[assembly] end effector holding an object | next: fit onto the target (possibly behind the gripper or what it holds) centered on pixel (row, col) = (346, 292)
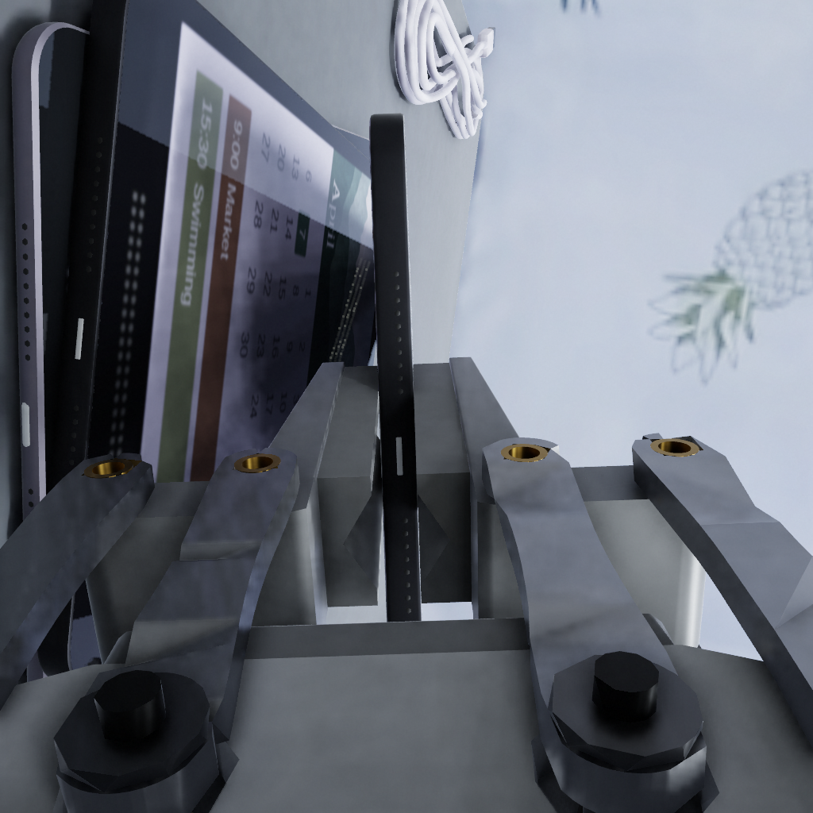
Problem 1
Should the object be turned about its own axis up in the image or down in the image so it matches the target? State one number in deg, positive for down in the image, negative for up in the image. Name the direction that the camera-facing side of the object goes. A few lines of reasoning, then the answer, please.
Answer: Across its leading end, its midline runs from (385, 211) to (401, 645)
Matched to the target, that would run from (385, 209) to (401, 641)
So it's rolled about 3° up in the image
=> 3

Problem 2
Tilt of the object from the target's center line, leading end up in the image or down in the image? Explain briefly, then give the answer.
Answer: Leading end at (393, 429)
10 mm back along its center line: (426, 428)
If it were straight, that would be at (425, 434)
The difference has a component of 5.8 px up in the image
At about 3.28 px/mm, that's 5.8 / 3.28 = 1.8 mm
Its back end leans asin(1.8 / 10) = 10° that way, so its leading end points down in the image
=> down

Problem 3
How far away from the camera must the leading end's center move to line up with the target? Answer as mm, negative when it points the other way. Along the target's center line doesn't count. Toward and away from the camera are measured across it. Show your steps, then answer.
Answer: Leading end at (393, 429), target at (292, 346)
Gap along the axis ≈ 28.8 mm
Pushed straight on, it lands at (304, 416)
Its miss has a component of 21.5 px farther from the camera
Scale that way ≈ 1.12 px/mm
Offset = 21.5 / 1.12 = 19.2 mm
=> -19.2

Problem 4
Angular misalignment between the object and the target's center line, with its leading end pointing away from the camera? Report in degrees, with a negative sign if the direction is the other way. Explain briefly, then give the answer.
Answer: If it were straight, the object would be seen about 78° from end-on
It's seen about 88° from end-on
Its back end leans 88 - 78 = 10° farther from the camera, so its leading end points closer to the camera
=> -10

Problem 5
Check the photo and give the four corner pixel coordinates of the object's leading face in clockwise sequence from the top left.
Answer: (366, 95), (393, 261), (405, 572), (392, 811)

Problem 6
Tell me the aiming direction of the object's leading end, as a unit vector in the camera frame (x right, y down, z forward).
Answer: [-1.00, 0.04, 0.01]
